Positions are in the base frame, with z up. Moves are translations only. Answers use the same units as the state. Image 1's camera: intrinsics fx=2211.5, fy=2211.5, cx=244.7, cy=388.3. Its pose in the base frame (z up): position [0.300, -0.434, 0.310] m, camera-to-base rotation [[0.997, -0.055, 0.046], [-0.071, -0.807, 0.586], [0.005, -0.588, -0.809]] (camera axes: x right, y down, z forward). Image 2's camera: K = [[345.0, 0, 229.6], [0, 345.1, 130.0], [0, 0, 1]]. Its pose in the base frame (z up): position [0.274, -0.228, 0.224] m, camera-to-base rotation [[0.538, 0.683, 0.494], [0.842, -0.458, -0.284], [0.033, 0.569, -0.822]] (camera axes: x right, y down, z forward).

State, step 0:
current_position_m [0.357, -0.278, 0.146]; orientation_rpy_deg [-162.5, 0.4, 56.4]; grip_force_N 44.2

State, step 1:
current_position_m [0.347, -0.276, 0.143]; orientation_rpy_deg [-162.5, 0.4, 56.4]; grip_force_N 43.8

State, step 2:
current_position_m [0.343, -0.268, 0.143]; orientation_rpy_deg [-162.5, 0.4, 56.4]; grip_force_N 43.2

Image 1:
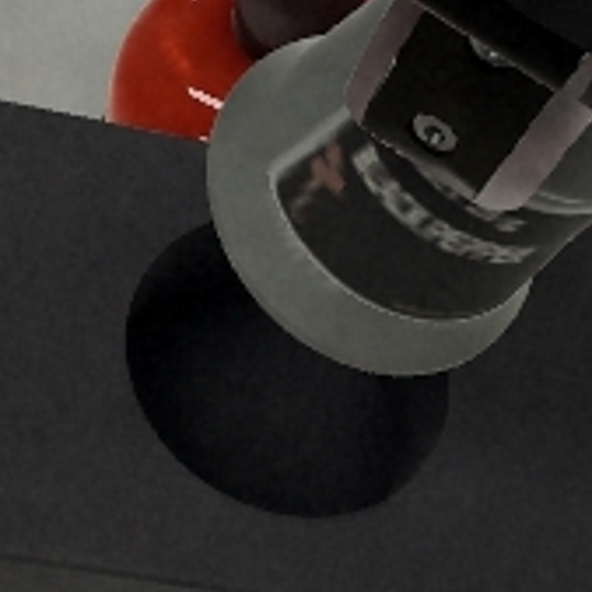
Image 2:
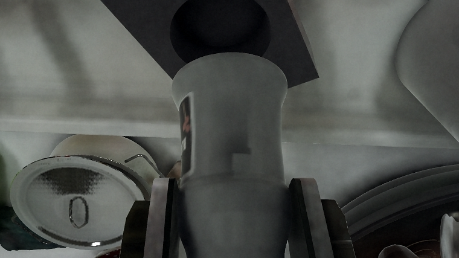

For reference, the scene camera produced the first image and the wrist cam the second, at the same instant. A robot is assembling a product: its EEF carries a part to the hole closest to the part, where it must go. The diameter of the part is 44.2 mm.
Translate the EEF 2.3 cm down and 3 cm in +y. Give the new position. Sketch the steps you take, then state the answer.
Now at [0.343, -0.268, 0.143]
Move by [0.000, 0.030, -0.023]
x: 0.343 + 0.000 = 0.343
y: -0.268 + 0.030 = -0.238
z: 0.143 - 0.023 = 0.120
=> [0.343, -0.238, 0.120]
